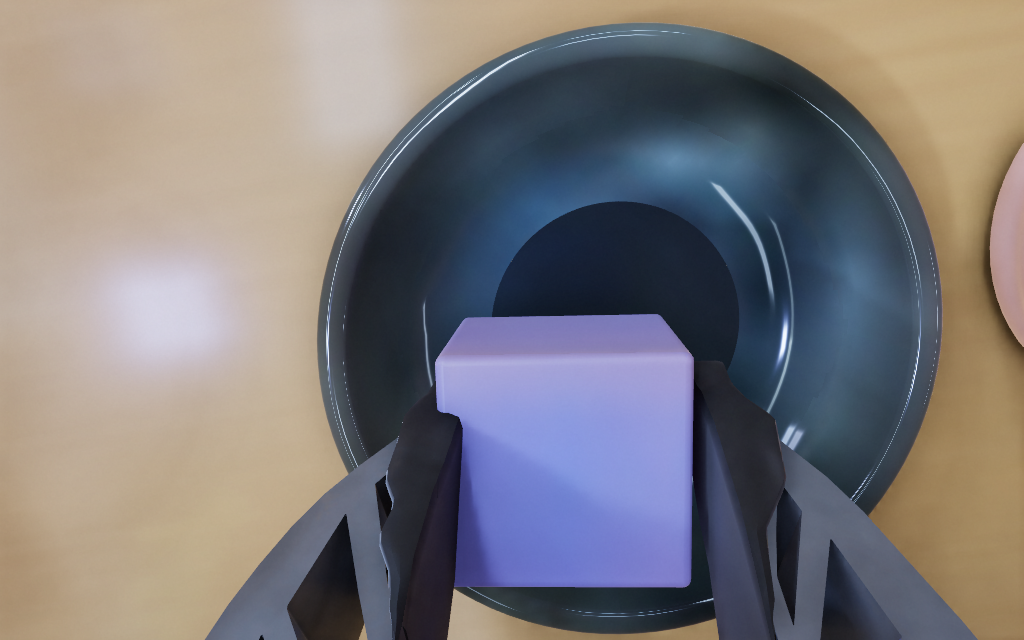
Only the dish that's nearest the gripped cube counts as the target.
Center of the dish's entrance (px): [628, 355]
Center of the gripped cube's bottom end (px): [563, 408]
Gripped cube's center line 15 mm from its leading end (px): [564, 439]
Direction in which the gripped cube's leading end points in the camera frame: [0.06, -0.17, 0.98]
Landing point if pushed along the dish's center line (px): [562, 406]
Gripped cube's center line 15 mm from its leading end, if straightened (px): [566, 444]
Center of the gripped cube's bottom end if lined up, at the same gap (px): [629, 357]
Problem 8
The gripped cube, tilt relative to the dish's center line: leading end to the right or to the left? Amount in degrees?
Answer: 1° right
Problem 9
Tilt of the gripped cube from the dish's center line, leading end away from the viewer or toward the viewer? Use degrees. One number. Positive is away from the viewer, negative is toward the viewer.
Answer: 3
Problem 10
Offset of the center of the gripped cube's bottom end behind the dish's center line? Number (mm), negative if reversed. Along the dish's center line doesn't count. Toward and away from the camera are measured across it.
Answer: 5
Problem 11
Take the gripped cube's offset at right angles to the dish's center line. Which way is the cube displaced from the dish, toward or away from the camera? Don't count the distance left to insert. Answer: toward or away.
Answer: away
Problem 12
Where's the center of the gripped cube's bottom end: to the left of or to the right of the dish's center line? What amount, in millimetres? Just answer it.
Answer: 11 mm left
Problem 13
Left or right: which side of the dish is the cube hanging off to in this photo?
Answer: left
